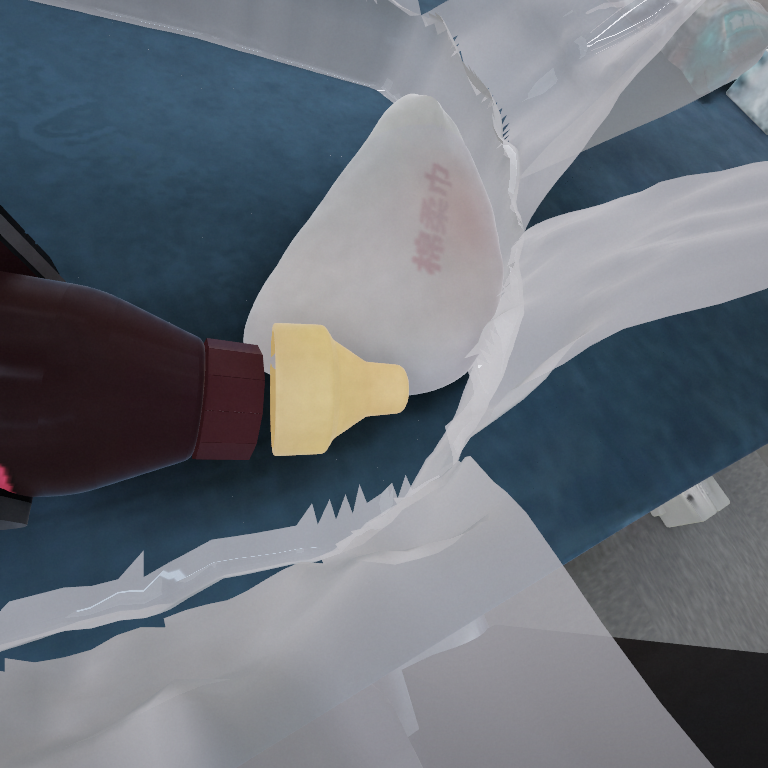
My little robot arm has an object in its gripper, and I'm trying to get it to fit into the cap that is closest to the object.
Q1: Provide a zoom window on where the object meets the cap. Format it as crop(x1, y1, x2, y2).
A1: crop(0, 190, 380, 570)
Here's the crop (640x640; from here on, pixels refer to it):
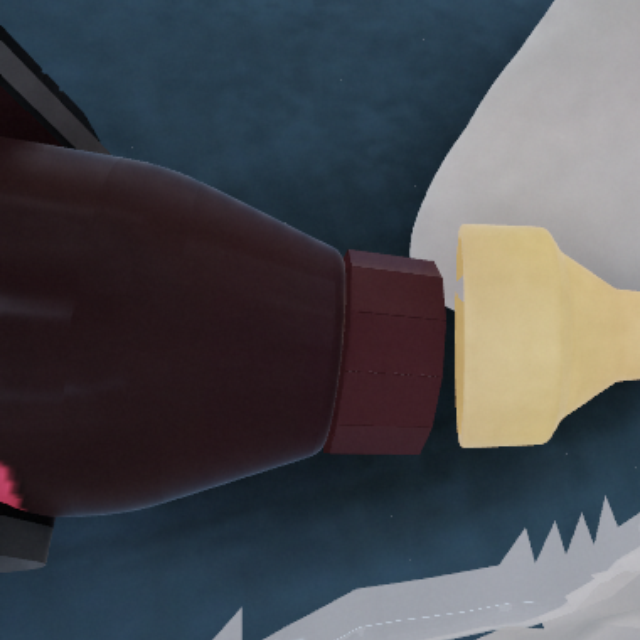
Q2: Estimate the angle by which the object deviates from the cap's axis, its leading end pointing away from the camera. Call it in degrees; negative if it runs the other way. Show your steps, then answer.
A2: If it were straight, the object would be seen about 90° from end-on
It's seen about 79° from end-on
Its back end leans 90 - 79 = 11° towards the camera, so its leading end points away from the camera
=> +11
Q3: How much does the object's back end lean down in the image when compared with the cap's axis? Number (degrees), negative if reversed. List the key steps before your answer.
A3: Leading end at (421, 358)
50 mm back along its center line: (98, 333)
If it were straight, that would be at (114, 361)
The difference has a component of 27.9 px up in the image
At about 6.09 px/mm, that's 27.9 / 6.09 = 4.6 mm
Its back end leans asin(4.6 / 50) = 5° that way, so its leading end points down in the image
=> -5
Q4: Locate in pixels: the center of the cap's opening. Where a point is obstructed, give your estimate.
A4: (459, 335)
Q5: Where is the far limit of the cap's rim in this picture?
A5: (455, 337)
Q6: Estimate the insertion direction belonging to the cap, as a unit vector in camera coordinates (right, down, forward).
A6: [0.96, 0.00, 0.29]
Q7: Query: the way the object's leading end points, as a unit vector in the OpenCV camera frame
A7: [0.87, 0.10, 0.48]
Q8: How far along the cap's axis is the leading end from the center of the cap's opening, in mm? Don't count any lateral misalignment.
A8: 7.0 mm
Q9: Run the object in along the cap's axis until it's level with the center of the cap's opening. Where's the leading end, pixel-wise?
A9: (459, 357)
